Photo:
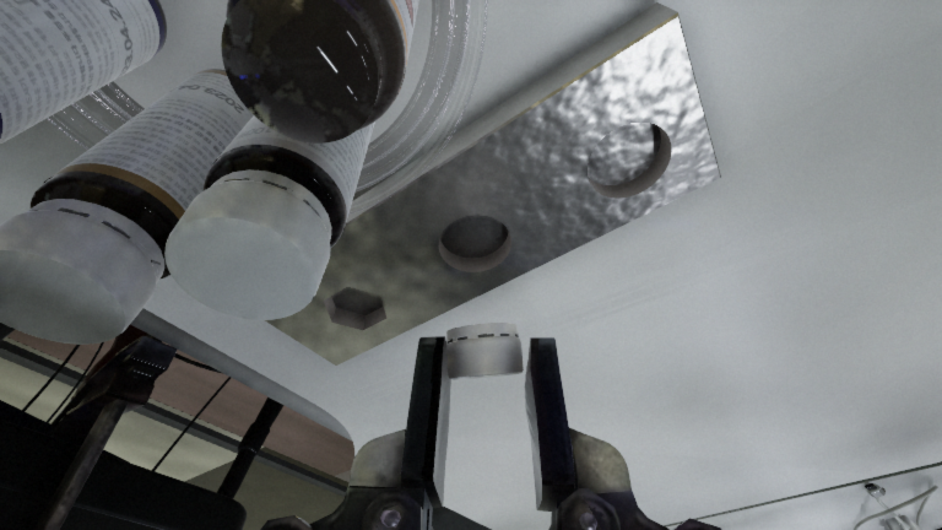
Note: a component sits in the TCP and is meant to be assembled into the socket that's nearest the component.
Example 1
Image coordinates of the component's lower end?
(481,328)

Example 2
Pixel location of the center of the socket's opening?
(475,245)

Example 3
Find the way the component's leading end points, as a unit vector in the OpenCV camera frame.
[-0.09, -0.95, 0.29]

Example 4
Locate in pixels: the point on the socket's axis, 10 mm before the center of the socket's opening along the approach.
(477,264)

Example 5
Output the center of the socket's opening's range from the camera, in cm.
14.7 cm

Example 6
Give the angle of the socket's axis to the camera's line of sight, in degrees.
39.1 degrees

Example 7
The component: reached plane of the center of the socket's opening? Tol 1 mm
no

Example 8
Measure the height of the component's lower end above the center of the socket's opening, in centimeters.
3.6 cm

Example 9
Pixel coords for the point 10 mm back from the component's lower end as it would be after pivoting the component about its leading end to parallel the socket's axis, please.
(484,357)

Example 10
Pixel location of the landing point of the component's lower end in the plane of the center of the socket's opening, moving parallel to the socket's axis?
(473,250)

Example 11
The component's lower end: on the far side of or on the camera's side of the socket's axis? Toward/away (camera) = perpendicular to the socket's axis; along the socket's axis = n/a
far side

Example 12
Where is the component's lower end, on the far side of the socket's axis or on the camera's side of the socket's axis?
far side

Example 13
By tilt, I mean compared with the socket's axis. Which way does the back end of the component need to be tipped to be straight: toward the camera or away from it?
The back end needs to be tipped toward the camera.

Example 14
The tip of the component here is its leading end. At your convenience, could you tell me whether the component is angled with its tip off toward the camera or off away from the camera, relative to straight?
Toward

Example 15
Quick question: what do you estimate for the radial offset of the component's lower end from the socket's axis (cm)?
0.2 cm
